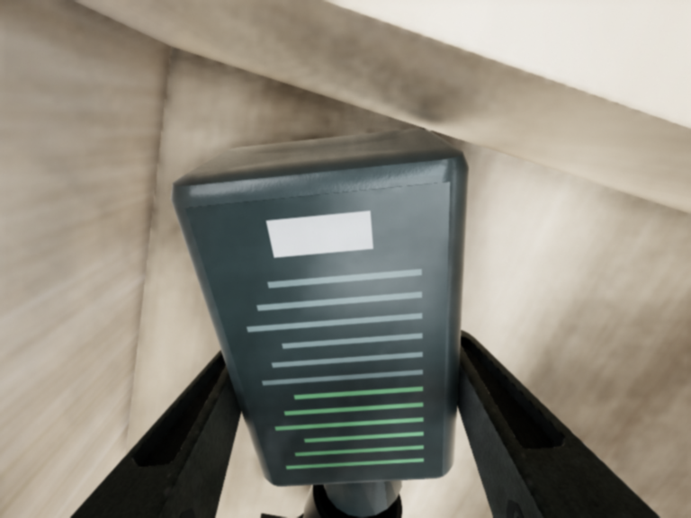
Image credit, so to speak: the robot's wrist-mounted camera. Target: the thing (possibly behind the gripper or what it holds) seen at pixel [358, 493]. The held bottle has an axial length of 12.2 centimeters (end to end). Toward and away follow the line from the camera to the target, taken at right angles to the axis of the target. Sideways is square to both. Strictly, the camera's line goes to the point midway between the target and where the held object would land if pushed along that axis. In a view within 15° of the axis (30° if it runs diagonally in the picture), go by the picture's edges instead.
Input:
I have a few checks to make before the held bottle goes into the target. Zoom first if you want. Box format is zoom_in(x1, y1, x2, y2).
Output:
zoom_in(270, 178, 610, 518)
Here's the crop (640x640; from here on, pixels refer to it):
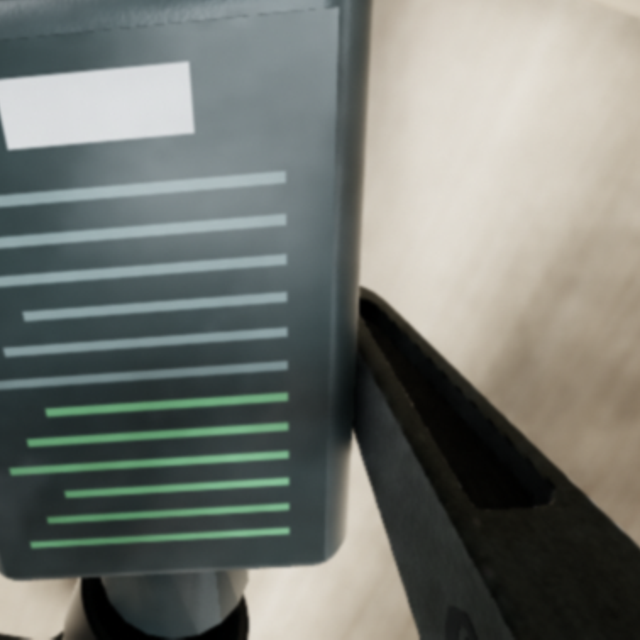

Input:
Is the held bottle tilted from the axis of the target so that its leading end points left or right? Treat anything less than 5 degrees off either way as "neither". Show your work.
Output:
Leading end at [174, 556]
50 mm back along its center line: [150, 374]
If it were straight, that would be at [256, 360]
The difference has a component of 88.5 px left
At about 5.84 px/mm, that's 88.5 / 5.84 = 15.2 mm
Its tail end leans asin(15.2 / 50) = 18° that way, so its leading end points right
So: right

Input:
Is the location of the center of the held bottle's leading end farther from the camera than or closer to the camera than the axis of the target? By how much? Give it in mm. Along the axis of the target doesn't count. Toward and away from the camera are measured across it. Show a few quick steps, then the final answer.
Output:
Leading end at [174, 556], target at [166, 593]
Gap along the axis ≈ 8.6 mm
Pushed straight in, it lands at [162, 585]
Its miss has a component of 5.4 px farther from the camera
Scale that way ≈ 4.22 px/mm
Offset = 5.4 / 4.22 = 1.3 mm
So: farther, 1.3 mm

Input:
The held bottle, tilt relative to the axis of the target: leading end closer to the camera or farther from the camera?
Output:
farther
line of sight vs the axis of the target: 40 degrees
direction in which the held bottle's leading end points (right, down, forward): [0.10, 0.89, 0.45]
